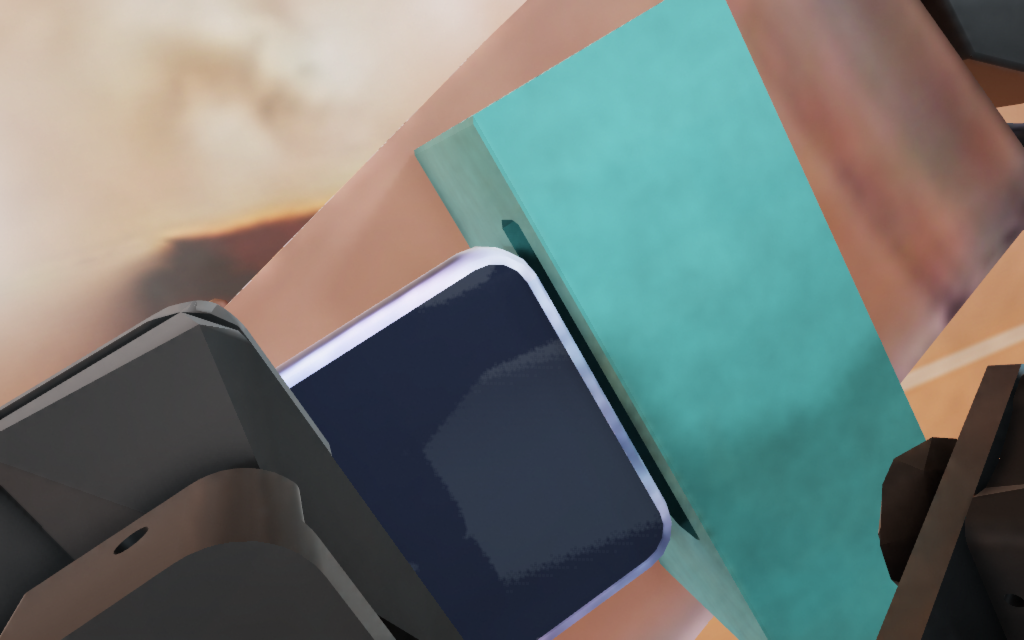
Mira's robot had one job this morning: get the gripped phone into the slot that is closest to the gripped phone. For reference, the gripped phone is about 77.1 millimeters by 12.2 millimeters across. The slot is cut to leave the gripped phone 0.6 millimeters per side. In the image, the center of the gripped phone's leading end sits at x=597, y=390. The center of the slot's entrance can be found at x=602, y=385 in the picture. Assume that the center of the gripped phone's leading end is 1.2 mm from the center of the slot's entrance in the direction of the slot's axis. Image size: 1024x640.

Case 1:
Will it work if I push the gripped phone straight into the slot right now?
Not yet. Twist the gripped phone 2° counterclockwise, as seen from its tail end. Then slide it straight in.
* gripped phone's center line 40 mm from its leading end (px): x=431, y=503
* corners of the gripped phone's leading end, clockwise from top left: x=509, y=247, x=527, y=252, x=681, y=524, x=655, y=502
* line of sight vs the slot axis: 78°
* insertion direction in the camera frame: [0.82, -0.54, 0.16]
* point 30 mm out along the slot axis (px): x=479, y=470
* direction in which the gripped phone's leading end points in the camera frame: [0.83, -0.54, 0.15]
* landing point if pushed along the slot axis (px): x=602, y=386
